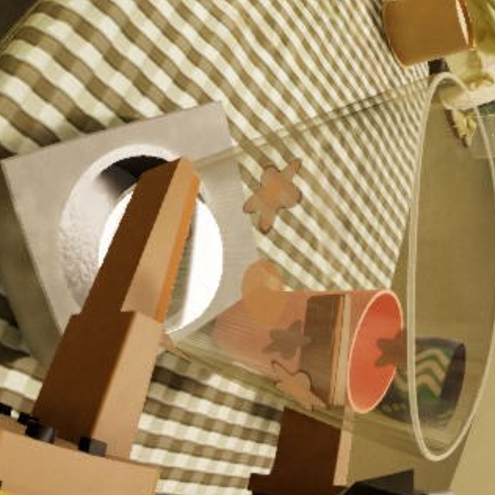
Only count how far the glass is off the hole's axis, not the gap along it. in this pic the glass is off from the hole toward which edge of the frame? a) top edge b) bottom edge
b
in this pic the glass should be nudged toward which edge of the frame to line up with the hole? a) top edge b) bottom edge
a
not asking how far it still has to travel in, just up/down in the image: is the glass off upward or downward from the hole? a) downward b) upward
a
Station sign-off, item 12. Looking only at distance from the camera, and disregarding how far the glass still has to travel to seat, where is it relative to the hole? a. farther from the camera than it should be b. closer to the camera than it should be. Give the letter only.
b
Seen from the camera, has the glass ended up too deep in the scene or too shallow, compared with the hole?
Too shallow
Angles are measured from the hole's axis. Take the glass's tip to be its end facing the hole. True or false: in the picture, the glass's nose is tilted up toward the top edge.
False
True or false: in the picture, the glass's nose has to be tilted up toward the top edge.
True
